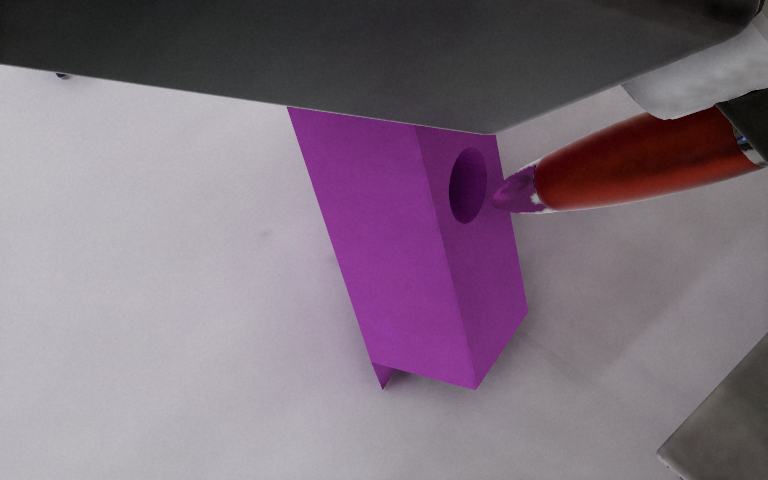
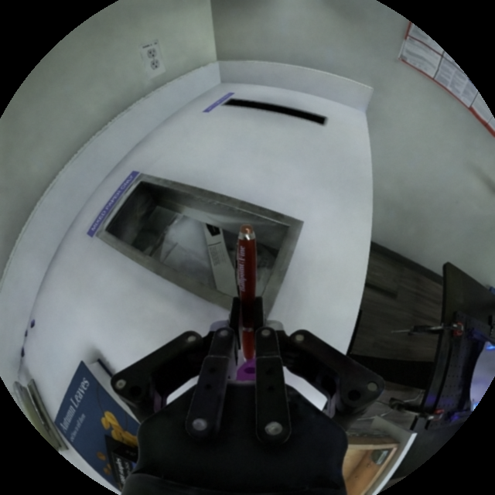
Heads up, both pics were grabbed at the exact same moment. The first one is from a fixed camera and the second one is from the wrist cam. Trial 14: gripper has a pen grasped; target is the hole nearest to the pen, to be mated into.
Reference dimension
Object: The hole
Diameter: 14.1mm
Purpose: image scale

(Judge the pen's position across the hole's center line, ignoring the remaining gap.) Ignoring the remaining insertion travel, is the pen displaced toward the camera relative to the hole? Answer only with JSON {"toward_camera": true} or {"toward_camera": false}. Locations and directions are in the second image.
{"toward_camera": false}
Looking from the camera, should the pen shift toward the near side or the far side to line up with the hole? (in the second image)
Near side
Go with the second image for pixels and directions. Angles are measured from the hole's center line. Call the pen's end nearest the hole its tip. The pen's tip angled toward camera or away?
away
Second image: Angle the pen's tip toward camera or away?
toward
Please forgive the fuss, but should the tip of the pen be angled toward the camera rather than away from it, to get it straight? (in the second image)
Yes
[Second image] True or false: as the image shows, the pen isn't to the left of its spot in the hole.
False
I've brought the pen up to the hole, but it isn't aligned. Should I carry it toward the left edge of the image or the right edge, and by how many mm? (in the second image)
The right edge, 1.9 mm
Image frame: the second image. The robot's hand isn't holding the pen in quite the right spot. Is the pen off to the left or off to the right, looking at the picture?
It's off to the left.
